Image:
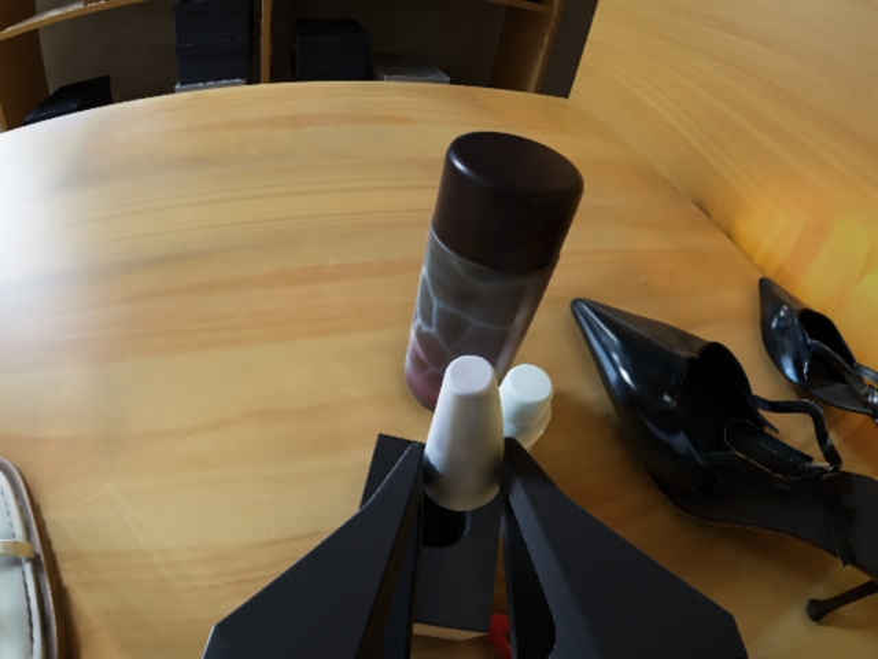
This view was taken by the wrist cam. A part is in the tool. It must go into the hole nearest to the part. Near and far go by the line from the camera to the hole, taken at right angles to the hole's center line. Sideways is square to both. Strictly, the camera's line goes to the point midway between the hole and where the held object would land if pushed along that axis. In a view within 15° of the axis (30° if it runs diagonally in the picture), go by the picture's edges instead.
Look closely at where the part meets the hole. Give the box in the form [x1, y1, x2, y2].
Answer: [320, 329, 650, 659]
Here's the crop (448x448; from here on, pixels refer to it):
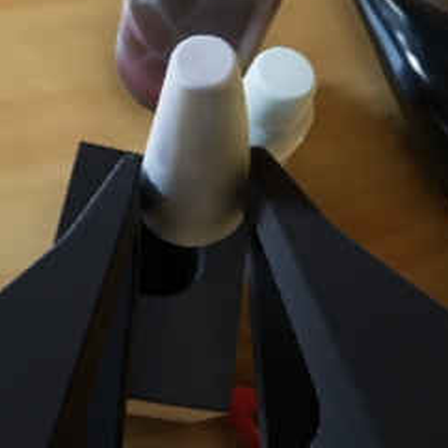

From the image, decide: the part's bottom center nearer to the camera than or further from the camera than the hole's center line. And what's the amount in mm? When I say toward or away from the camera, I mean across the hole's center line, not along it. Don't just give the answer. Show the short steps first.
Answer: Bottom at [191, 197], hole at [155, 251]
Gap along the axis ≈ 22.7 mm
Pushed straight in, it lands at [172, 234]
Its miss has a component of 22.7 px further from the camera
Scale that way ≈ 3.8 px/mm
Offset = 22.7 / 3.8 = 6.0 mm
Answer: Further, 6.0 mm

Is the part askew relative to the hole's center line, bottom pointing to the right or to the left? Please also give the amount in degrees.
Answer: Right, 7°

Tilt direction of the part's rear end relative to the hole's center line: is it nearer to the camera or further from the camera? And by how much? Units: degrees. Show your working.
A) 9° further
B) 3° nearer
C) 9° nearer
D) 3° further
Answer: If it were straight, the part would be seen about 27° from end-on
It's seen about 18° from end-on
Its rear end leans 27 - 18 = 9° nearer to the camera, so its bottom points further from the camera
Answer: C
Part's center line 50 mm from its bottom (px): [202, 84]
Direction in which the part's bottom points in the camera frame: [0.01, 0.60, 0.80]
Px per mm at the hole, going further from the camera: 3.9
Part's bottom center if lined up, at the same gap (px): [172, 216]
